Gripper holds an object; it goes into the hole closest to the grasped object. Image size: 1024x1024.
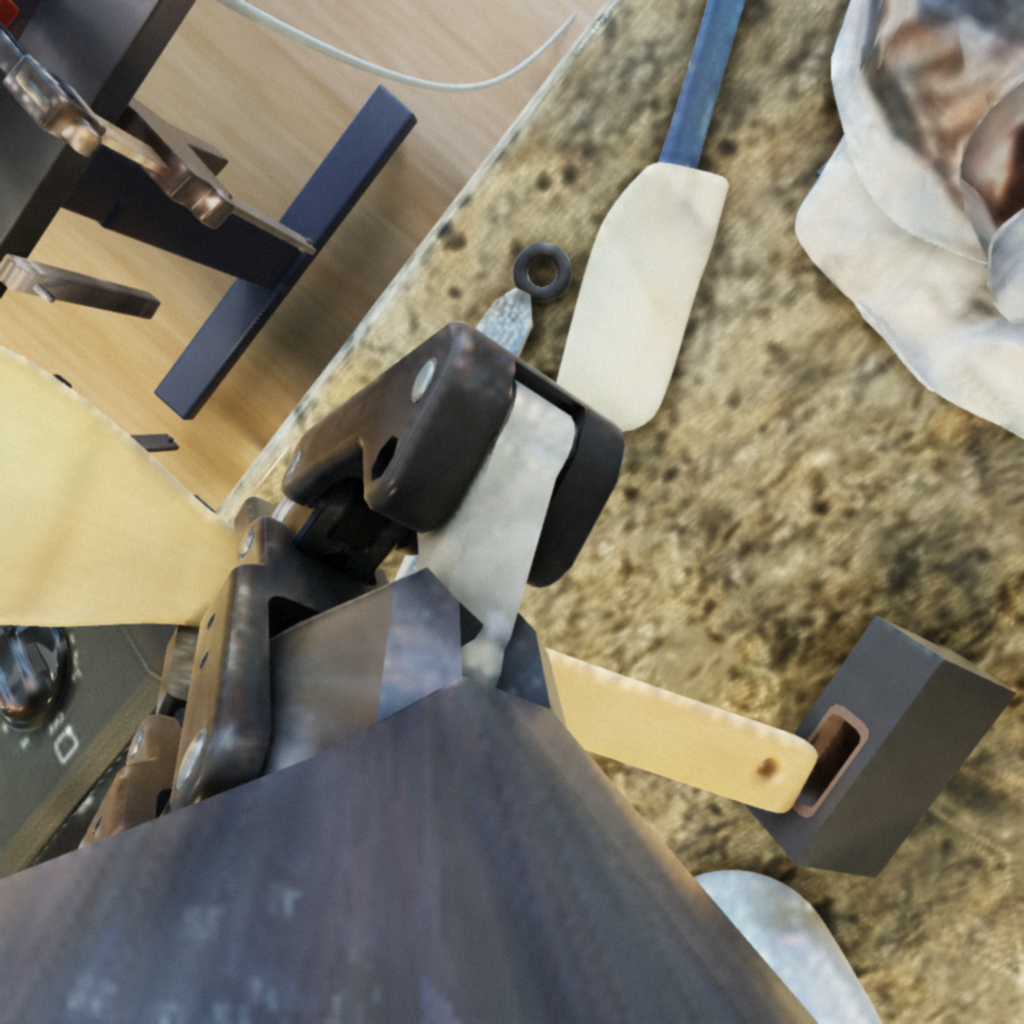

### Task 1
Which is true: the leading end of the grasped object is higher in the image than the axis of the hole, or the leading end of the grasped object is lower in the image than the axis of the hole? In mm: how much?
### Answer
Lower, 8 mm
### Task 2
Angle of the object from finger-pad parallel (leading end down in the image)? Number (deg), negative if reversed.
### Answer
-4
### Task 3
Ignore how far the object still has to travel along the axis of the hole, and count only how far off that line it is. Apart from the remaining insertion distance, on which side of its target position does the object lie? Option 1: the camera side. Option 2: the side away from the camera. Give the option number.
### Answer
2
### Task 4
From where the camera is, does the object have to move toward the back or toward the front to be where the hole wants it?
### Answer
front
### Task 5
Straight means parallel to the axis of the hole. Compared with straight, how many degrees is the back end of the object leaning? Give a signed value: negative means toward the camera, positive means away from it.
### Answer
+6°
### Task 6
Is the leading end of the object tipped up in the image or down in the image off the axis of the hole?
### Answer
Down
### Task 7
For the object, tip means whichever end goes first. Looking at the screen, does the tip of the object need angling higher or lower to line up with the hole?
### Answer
Higher
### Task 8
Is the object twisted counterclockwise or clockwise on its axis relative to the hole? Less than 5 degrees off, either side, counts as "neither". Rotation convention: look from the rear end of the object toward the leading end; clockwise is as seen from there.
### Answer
Counterclockwise
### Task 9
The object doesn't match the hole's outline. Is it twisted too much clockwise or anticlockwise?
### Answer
anticlockwise
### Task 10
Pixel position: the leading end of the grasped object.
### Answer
x=798, y=778
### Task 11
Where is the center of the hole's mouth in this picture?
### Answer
x=821, y=760
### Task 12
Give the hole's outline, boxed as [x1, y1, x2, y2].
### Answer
[782, 710, 864, 812]
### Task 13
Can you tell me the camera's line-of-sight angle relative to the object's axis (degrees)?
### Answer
41 degrees
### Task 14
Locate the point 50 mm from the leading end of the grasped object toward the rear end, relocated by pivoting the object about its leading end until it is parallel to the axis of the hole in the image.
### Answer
x=699, y=752
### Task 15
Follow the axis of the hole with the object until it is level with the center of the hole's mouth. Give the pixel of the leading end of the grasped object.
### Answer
x=802, y=779
